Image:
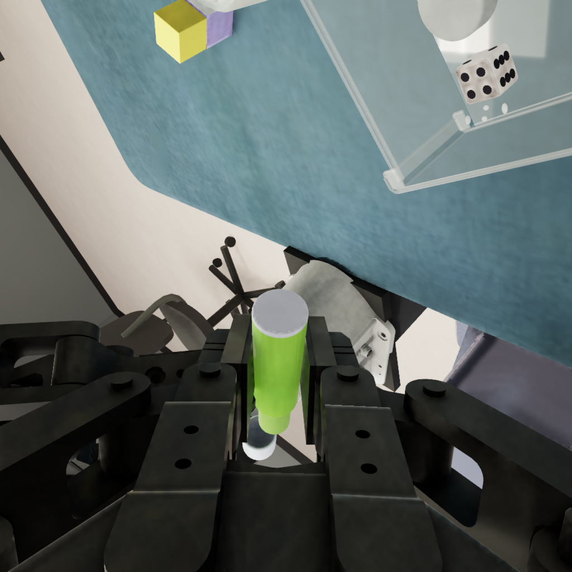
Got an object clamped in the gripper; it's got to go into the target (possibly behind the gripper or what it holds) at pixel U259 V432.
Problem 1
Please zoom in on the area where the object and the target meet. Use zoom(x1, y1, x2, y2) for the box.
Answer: zoom(190, 330, 350, 490)
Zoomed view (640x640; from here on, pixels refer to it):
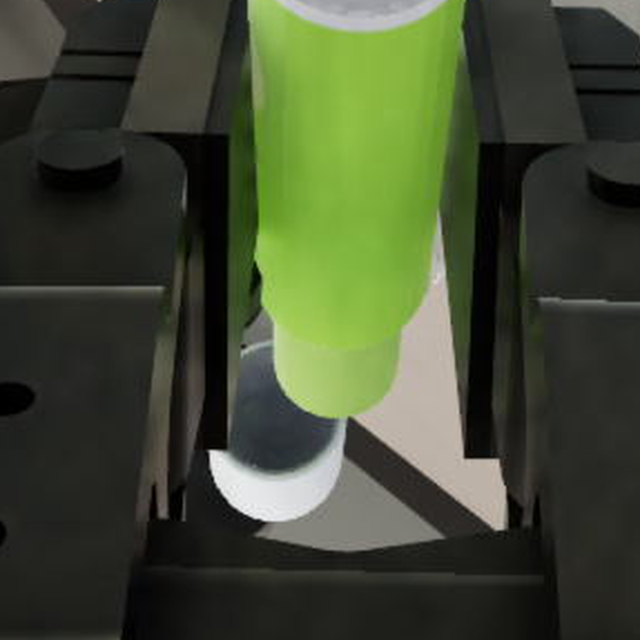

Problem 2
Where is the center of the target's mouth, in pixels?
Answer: (276, 408)

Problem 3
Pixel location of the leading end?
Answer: (336, 358)

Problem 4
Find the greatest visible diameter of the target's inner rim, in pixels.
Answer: 123 px

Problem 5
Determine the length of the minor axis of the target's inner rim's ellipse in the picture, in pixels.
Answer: 119 px

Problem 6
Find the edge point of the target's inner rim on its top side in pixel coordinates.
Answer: (278, 348)

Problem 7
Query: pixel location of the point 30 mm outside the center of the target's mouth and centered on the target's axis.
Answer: (276, 321)

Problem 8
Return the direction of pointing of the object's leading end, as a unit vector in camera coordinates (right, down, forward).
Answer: [-0.04, 0.63, 0.78]

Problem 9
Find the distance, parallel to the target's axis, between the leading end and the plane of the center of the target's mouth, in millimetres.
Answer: Can't tell exactly when looking along the axis: about 16 to 39 mm. A side view would settle it.

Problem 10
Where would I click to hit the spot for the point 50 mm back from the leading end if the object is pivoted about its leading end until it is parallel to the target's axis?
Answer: (355, 149)

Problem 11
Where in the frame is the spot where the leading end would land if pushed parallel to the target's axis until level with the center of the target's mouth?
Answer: (328, 446)

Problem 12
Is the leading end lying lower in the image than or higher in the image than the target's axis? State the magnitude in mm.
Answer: lower, 3.8 mm

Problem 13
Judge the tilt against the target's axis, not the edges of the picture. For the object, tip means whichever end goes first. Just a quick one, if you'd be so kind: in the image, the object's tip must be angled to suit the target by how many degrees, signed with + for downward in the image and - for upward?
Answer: -8°

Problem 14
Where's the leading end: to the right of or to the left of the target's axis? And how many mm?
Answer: right, 5.4 mm

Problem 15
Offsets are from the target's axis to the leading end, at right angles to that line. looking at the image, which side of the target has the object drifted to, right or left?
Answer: right
